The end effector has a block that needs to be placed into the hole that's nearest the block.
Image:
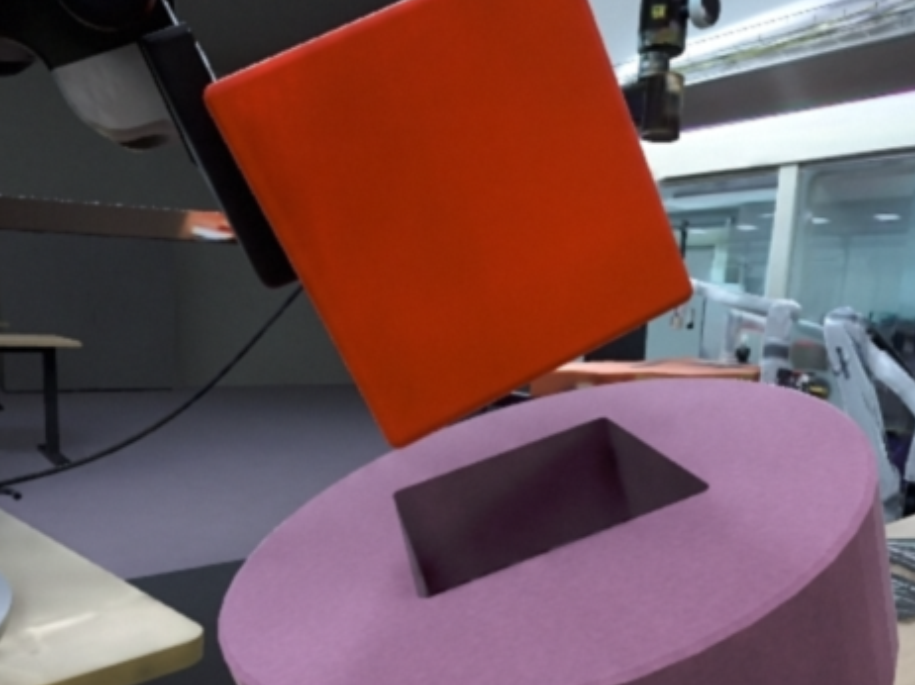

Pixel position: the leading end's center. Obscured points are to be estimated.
(511, 354)

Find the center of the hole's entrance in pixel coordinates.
(529, 490)

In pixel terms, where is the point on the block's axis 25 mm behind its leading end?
(450, 222)

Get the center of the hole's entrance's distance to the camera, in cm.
14.7 cm

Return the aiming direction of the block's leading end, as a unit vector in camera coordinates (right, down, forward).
[0.41, 0.86, 0.30]

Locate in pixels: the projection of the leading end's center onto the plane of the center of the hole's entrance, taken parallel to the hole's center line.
(553, 497)

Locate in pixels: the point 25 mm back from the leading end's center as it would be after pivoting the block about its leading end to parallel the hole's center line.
(471, 214)

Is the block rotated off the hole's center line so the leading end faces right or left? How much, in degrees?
right, 9 degrees

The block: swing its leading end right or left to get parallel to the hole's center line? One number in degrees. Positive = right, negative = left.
-9

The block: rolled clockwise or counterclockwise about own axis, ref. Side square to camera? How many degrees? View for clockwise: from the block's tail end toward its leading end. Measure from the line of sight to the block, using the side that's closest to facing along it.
counterclockwise, 9 degrees

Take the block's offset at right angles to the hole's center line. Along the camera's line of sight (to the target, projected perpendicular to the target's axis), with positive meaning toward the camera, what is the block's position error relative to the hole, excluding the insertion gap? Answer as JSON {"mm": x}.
{"mm": 6.3}

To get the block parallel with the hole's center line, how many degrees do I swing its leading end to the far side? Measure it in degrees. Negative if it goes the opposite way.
1

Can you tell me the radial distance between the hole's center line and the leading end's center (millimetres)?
7.5 mm
